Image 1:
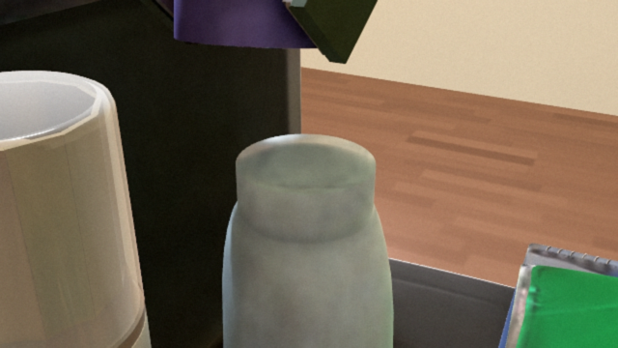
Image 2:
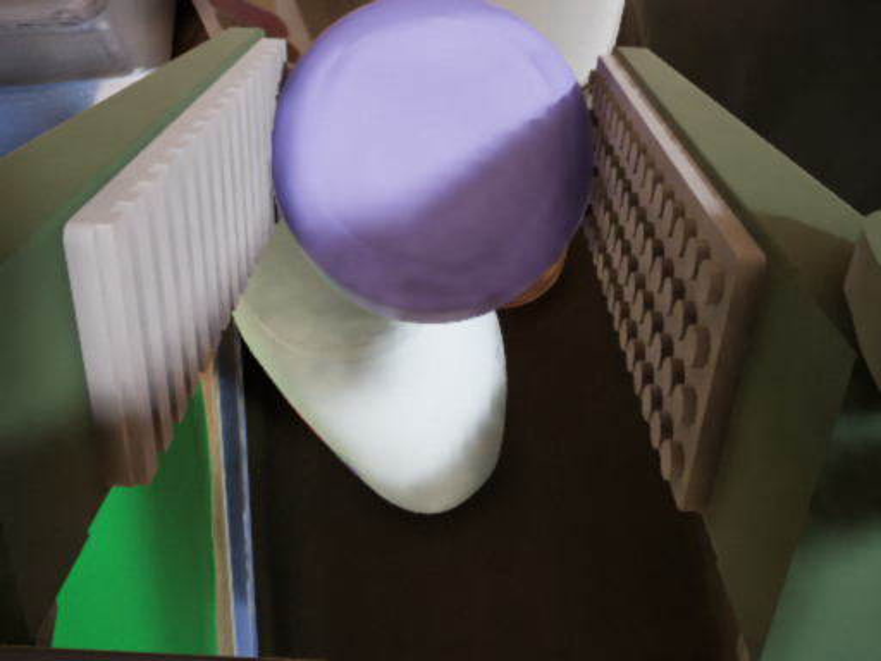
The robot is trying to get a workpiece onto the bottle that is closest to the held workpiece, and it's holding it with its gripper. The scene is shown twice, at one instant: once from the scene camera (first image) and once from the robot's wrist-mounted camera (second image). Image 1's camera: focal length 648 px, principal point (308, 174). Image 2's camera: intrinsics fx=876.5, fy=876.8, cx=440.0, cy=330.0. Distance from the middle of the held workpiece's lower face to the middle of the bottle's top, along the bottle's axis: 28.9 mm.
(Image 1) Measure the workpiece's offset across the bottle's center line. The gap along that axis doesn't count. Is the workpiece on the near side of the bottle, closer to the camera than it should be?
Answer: No
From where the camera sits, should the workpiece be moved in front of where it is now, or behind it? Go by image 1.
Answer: in front
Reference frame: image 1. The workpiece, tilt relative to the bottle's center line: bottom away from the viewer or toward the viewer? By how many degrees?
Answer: 12 degrees toward
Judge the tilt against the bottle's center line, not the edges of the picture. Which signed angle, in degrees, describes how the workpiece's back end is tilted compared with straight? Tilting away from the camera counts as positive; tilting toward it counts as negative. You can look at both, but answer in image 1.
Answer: +12°
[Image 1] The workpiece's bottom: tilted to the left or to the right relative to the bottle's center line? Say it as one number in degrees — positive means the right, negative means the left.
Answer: -3
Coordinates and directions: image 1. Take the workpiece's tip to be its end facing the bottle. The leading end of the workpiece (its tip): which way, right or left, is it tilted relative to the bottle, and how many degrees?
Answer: Left, 3°
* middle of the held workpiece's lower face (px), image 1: (253, 42)
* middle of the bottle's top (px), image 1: (305, 161)
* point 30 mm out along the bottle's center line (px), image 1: (306, 52)
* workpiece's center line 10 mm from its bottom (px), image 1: (255, 3)
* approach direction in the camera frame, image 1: [-0.01, 0.89, 0.45]
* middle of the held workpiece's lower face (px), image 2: (431, 177)
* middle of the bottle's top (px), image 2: (331, 236)
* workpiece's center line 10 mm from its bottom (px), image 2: (432, 156)
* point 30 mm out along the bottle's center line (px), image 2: (297, 153)
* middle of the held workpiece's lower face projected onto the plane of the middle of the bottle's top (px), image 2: (440, 254)
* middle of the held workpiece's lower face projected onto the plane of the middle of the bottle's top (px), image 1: (257, 141)
